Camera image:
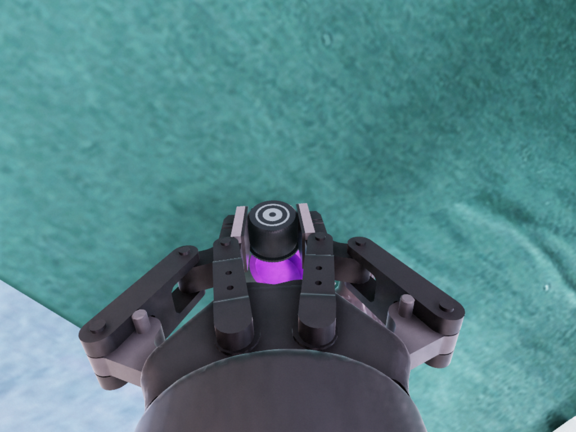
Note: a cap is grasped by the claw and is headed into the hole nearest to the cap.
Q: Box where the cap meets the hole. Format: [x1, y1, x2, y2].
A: [170, 190, 310, 330]
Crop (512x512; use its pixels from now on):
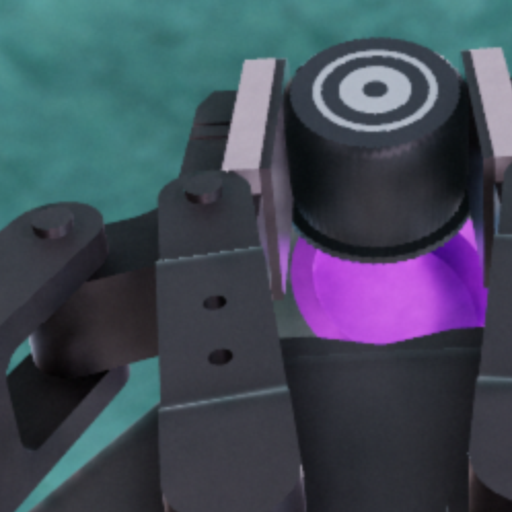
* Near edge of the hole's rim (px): [378, 353]

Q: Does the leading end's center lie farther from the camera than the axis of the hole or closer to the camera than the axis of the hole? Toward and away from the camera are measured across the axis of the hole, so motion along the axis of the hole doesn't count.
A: Closer

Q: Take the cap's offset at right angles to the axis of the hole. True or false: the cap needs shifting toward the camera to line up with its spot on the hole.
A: False
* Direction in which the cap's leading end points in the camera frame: [0.00, 0.76, 0.65]

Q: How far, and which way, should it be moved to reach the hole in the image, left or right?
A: 8.8 mm right
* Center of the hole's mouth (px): [403, 279]
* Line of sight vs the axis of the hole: 37°

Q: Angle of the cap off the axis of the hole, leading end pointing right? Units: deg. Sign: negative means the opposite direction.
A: 14

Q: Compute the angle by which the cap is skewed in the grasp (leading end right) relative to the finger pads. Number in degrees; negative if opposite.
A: -1
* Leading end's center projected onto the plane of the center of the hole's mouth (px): [351, 277]

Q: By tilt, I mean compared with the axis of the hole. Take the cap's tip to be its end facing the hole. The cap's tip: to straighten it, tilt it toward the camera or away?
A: Away, by 2°.
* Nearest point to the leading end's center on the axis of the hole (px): [434, 195]
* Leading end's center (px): [379, 191]
